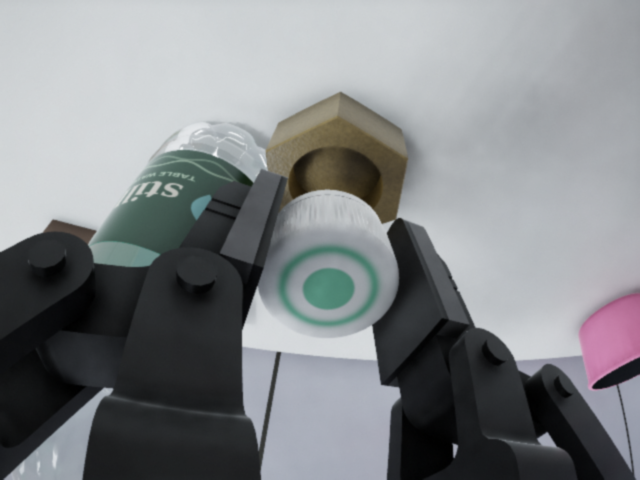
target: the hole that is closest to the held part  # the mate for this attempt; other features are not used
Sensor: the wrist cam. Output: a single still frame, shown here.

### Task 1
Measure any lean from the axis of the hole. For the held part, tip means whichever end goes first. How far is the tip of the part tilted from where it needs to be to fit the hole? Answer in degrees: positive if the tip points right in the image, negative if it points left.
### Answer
-5°
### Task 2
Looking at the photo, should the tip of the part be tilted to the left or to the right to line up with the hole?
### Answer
To the right.
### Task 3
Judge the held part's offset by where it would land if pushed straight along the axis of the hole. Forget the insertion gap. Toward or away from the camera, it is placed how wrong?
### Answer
Too much toward the camera
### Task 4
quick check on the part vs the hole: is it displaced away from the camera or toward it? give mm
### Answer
toward the camera, 10 mm
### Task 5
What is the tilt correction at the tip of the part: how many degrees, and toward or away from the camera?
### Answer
20° toward the camera
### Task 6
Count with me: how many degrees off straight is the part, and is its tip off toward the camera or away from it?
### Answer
20 degrees, away from the camera.
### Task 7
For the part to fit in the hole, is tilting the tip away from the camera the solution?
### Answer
No
